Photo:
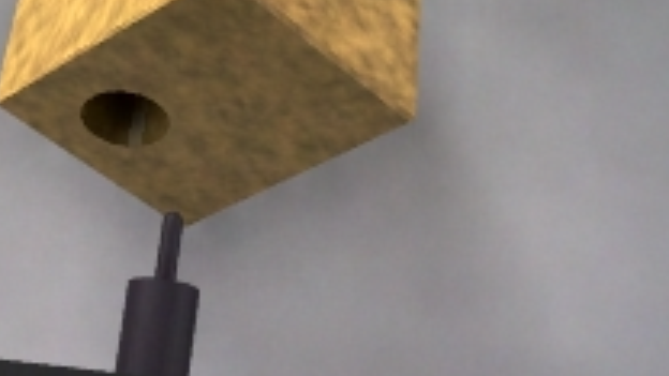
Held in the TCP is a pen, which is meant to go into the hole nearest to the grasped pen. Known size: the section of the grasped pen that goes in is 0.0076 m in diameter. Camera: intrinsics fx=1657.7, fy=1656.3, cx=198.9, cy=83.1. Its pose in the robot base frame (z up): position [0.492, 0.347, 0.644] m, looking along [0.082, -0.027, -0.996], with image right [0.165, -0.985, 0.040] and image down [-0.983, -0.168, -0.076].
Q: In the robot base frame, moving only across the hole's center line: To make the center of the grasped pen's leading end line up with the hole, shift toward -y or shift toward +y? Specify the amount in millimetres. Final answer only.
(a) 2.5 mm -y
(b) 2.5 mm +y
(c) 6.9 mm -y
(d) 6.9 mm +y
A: d

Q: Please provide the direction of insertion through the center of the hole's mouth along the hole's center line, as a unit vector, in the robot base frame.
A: [0.83, 0.00, -0.56]

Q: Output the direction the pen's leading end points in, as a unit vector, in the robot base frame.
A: [0.96, 0.02, -0.27]

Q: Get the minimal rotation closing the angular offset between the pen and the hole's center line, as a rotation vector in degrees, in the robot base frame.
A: [-1, 19, -1]

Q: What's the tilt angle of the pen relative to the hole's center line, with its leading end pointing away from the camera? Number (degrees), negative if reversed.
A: -19

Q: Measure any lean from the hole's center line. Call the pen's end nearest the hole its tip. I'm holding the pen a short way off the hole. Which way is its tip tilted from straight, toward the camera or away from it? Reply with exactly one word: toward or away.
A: toward
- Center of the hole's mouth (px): (125, 119)
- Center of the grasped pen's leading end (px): (174, 211)
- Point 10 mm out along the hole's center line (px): (111, 193)
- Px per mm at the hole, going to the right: 9.1
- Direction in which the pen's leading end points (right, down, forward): [0.13, -0.93, 0.35]
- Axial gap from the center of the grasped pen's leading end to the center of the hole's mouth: 10.7 mm
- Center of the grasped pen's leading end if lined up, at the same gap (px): (110, 198)
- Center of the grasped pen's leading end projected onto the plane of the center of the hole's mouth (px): (186, 131)
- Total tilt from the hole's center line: 19°
